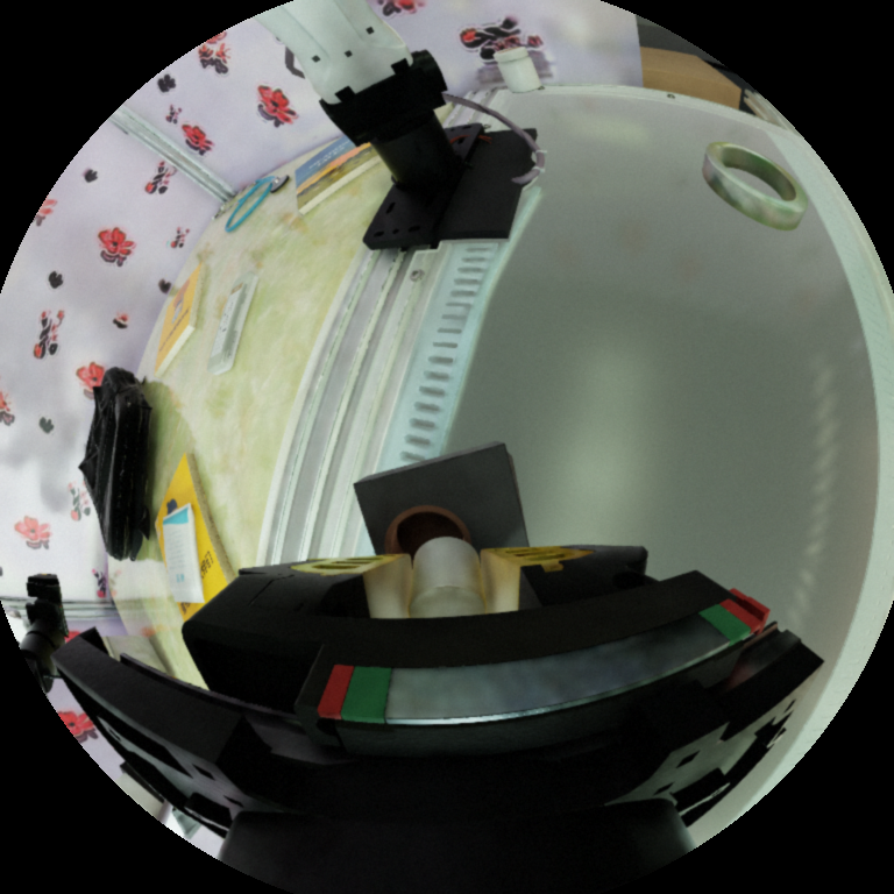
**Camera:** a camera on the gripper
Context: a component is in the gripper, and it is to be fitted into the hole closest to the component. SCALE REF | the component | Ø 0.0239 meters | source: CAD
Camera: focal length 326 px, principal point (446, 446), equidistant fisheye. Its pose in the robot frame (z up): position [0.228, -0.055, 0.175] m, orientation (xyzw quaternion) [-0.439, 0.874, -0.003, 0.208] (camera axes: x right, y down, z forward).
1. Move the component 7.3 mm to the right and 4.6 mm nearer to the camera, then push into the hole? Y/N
No. That move goes the wrong way. Tilt the component's back end 14° nearer to the camera, pivoting on its leading end. Shift the component 7.3 mm to the left and 4.6 mm nearer to the camera. Then guide it straight in.

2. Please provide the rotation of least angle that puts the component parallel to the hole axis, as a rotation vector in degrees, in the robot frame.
[7, 11, 5]

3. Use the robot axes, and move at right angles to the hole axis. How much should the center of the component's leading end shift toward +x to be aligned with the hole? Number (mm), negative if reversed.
7.5

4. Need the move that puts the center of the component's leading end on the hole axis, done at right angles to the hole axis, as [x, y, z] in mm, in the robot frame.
[7.5, 2.1, 3.7]

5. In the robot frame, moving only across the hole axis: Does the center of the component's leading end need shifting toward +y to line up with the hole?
Yes

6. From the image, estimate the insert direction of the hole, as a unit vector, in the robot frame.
[0.41, 0.14, -0.90]
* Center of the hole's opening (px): (427, 547)
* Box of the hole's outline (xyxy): [390, 511, 465, 580]
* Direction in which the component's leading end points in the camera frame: [-0.01, -0.29, 0.96]
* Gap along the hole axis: 3.6 mm
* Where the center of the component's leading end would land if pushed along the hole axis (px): (446, 560)
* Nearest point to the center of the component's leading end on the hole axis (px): (427, 550)
